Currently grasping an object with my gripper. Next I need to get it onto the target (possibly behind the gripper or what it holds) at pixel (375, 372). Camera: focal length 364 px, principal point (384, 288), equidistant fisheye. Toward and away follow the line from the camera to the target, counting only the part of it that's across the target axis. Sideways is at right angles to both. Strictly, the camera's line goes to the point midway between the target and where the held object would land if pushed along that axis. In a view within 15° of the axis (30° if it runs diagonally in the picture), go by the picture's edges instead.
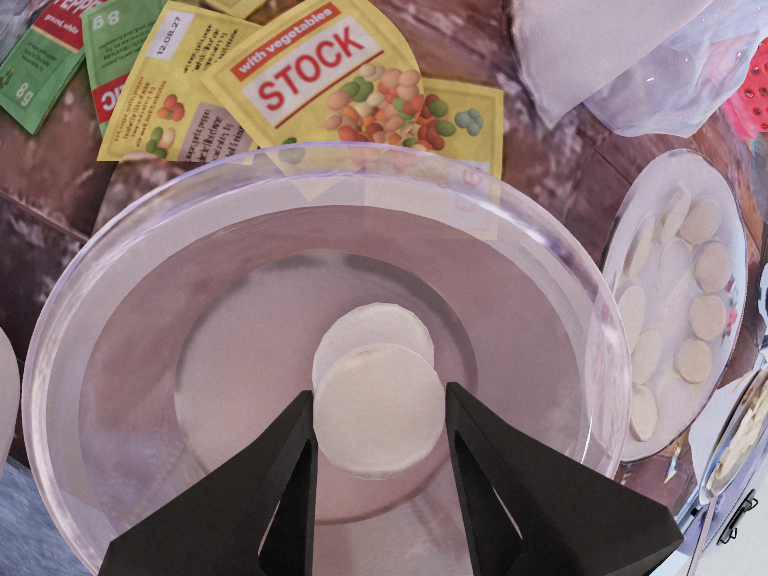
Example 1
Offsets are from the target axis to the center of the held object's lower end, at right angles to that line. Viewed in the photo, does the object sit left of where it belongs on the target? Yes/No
Yes
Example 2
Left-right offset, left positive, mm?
4 mm
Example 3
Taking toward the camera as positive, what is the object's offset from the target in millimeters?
-1 mm
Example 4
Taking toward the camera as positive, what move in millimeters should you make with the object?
1 mm
